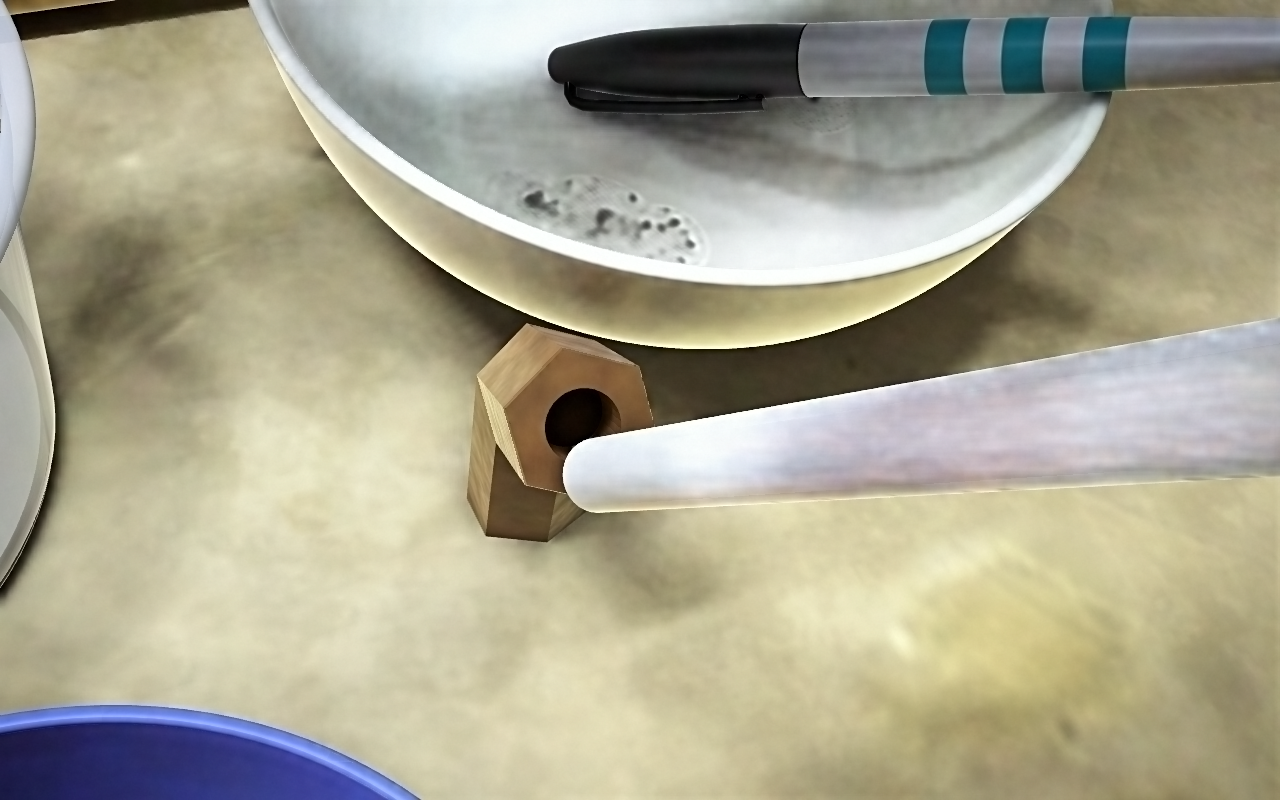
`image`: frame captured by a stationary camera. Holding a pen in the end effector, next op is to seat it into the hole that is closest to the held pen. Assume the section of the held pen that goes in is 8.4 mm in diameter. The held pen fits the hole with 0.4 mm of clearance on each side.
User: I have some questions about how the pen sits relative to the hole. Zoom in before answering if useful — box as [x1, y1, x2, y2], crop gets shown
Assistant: [440, 320, 740, 620]
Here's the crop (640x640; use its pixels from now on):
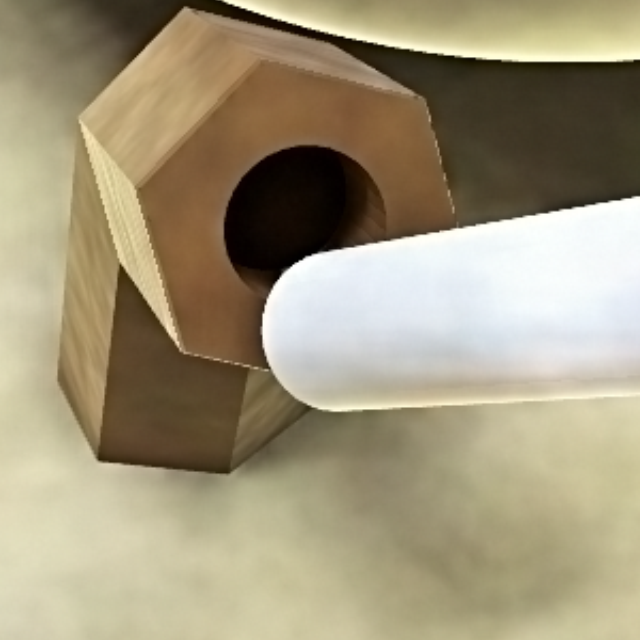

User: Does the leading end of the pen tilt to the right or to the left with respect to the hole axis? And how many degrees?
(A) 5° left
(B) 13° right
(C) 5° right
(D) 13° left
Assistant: D

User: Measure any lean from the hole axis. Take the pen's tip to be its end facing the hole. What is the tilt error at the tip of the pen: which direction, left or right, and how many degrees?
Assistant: Left, 13°

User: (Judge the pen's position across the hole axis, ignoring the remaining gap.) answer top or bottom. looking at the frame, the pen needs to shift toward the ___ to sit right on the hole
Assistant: top

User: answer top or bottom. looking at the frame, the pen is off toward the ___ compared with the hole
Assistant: bottom

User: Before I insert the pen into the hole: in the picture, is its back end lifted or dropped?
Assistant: Lifted

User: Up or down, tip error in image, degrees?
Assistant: Down 14°
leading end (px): [331, 331]
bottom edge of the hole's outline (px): [306, 308]
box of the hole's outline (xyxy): [224, 145, 386, 307]
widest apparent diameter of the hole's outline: 166 px
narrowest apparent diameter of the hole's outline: 159 px
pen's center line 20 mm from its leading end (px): [510, 310]
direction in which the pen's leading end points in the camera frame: [-0.45, 0.10, 0.89]
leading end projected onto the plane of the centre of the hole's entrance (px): [298, 296]
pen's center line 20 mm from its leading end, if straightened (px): [420, 427]
